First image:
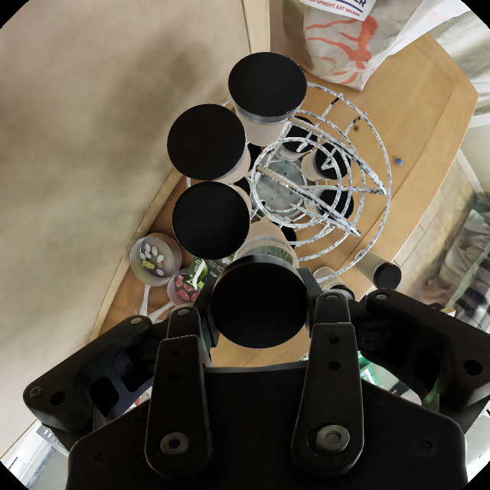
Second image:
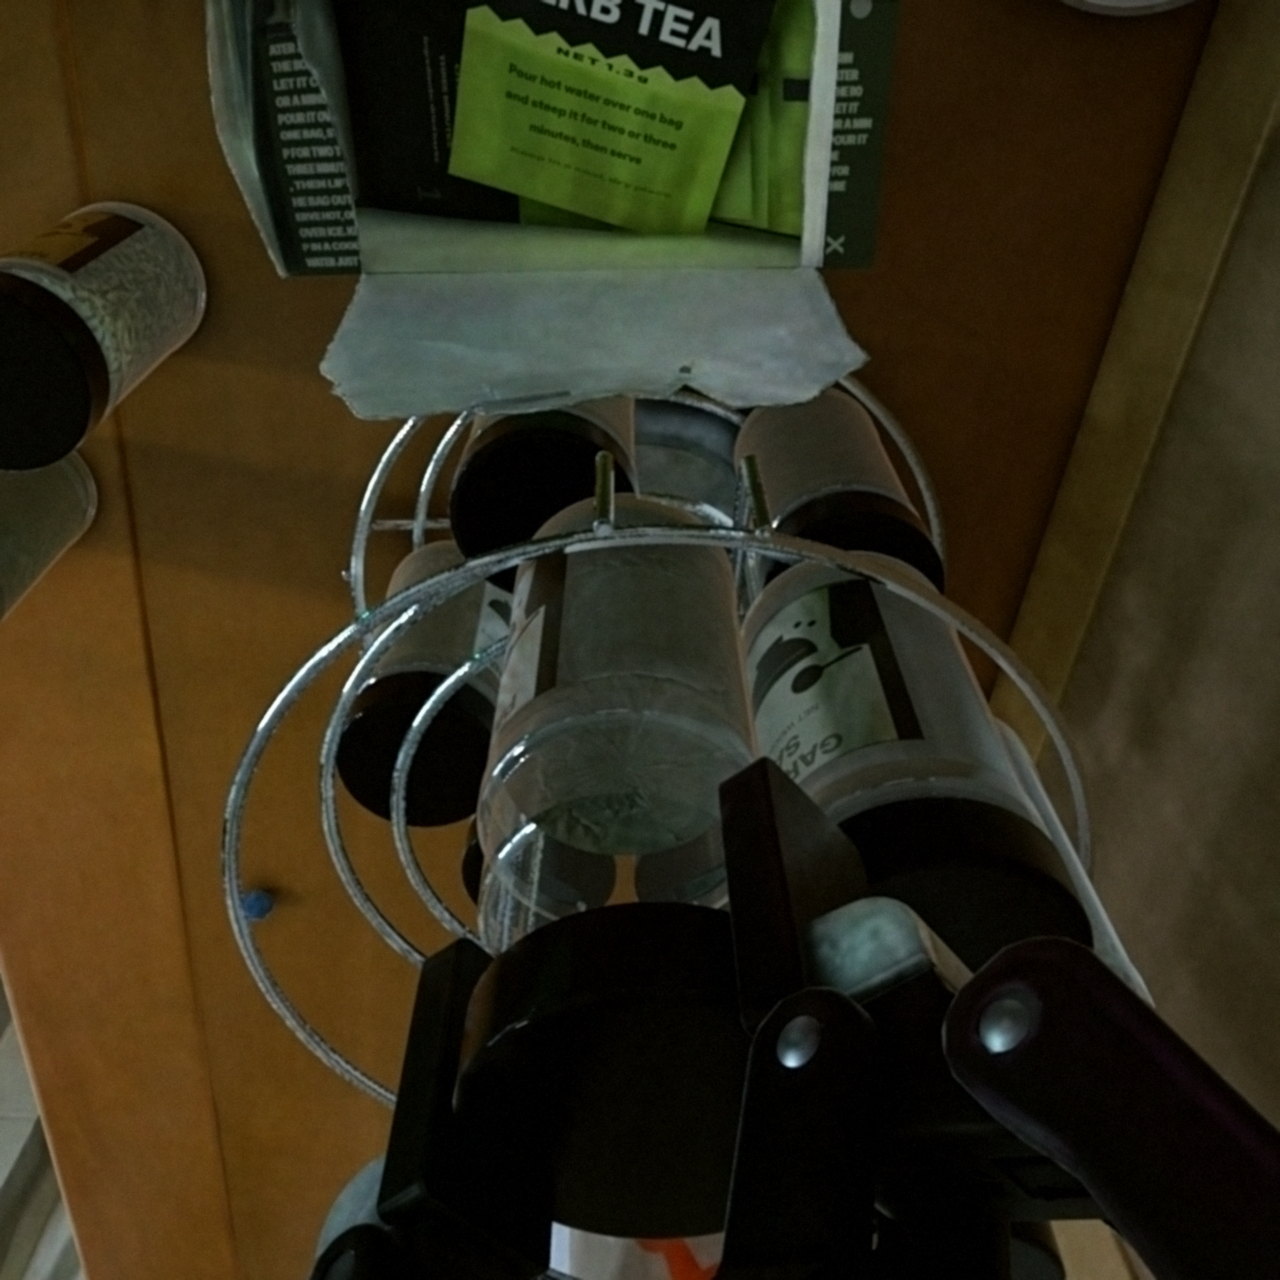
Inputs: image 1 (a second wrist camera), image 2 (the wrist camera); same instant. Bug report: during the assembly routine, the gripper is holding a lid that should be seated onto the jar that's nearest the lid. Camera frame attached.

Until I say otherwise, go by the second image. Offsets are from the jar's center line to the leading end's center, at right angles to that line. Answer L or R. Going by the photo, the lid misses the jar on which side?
R
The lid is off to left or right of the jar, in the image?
Right
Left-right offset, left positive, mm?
-4 mm
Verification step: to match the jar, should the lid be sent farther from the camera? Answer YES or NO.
YES
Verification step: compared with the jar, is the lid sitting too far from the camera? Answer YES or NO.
NO
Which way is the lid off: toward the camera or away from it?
Toward the camera, 3 mm.
